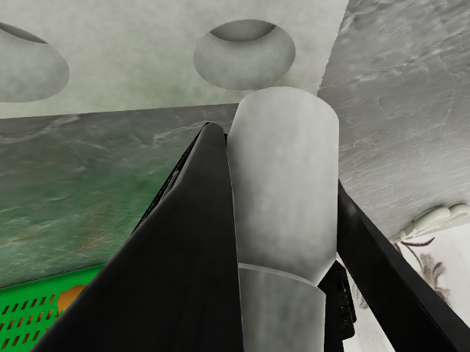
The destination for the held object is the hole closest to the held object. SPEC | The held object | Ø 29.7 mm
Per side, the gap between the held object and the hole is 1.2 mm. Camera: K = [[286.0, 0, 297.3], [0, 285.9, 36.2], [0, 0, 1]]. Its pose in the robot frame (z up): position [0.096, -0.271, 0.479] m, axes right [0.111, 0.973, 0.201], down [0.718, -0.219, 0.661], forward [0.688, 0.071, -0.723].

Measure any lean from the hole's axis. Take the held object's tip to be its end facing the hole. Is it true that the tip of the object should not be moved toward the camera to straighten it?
No

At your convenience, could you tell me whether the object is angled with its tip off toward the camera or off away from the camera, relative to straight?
Away

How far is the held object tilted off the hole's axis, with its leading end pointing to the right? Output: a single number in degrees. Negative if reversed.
19

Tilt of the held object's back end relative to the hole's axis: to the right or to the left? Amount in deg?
19° left

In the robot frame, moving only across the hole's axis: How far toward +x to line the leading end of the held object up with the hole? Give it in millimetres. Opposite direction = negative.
-9

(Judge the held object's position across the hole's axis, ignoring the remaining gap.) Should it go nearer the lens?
Yes

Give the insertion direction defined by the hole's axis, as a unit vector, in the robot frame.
[0.00, 0.00, -1.00]

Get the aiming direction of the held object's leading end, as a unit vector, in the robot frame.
[0.07, 0.32, -0.95]
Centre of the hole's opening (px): [246, 58]
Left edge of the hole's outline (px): [194, 67]
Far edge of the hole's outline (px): [252, 89]
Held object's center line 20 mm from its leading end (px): [276, 184]
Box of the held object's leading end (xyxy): [241, 82, 337, 140]
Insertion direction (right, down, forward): [-0.20, -0.66, 0.72]
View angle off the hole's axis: 46°
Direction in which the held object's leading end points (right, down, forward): [0.13, -0.64, 0.75]
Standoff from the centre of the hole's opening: 18 mm
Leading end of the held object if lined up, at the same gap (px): [251, 106]
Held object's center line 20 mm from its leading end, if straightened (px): [302, 184]
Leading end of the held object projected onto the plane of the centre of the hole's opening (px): [279, 69]
